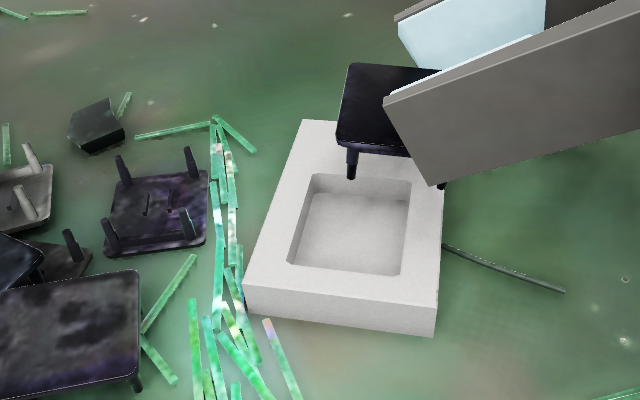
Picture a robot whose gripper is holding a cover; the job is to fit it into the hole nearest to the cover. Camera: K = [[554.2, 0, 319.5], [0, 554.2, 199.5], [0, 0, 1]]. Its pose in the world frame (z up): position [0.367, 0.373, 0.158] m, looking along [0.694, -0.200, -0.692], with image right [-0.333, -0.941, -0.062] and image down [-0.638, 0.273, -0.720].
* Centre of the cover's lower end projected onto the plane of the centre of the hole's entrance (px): (396, 195)
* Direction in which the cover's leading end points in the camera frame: [-0.01, 0.71, 0.71]
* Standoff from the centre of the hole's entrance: 23 mm
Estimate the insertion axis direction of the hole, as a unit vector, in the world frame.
[0.00, 0.00, -1.00]
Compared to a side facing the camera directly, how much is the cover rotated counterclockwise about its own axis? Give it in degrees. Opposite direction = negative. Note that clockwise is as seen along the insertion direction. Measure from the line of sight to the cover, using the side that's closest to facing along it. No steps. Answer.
3
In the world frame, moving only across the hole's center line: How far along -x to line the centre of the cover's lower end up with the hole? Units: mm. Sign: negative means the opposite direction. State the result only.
5
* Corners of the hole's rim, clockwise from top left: (312, 172), (412, 180), (400, 277), (284, 264)
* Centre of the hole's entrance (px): (352, 219)
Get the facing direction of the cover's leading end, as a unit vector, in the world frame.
[0.04, 0.06, -1.00]
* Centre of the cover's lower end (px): (398, 146)
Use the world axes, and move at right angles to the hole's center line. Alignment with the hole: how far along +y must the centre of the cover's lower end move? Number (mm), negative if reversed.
19
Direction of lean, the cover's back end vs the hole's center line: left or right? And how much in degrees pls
4° right
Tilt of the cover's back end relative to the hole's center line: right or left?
Right
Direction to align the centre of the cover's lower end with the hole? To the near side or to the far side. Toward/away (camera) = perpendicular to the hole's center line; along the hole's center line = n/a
Near side
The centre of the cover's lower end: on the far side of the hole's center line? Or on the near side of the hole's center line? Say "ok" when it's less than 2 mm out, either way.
Far side
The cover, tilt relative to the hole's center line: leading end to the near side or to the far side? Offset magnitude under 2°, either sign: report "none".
none
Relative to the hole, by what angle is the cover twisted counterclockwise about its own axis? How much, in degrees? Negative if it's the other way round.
3
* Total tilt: 4°
